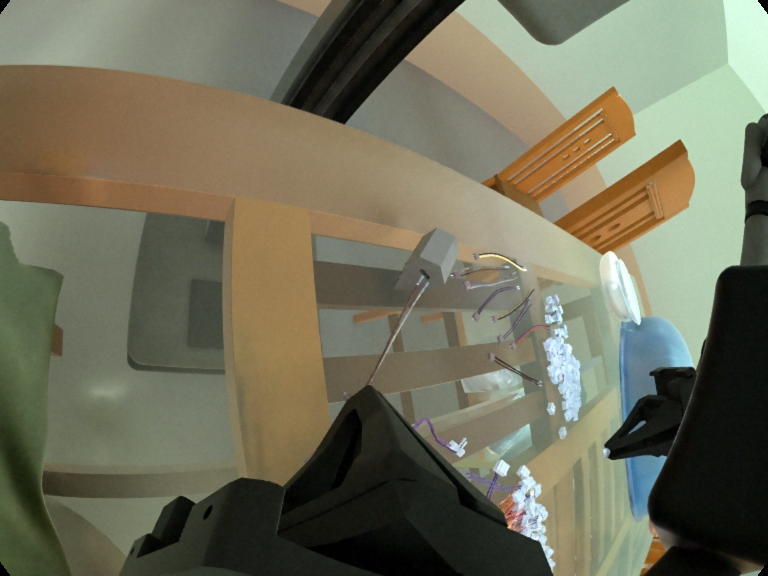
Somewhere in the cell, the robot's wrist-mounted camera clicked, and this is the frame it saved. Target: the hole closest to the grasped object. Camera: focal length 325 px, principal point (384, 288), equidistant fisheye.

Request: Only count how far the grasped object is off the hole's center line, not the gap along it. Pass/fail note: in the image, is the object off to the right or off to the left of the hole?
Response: Off to the right
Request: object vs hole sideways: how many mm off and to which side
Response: 2 mm, right
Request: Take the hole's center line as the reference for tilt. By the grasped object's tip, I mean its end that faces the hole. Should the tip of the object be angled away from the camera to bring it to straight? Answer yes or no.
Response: yes
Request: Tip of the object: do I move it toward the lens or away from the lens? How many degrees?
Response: Away from the lens, 7°
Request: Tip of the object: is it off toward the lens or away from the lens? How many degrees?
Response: Toward the lens, 7°
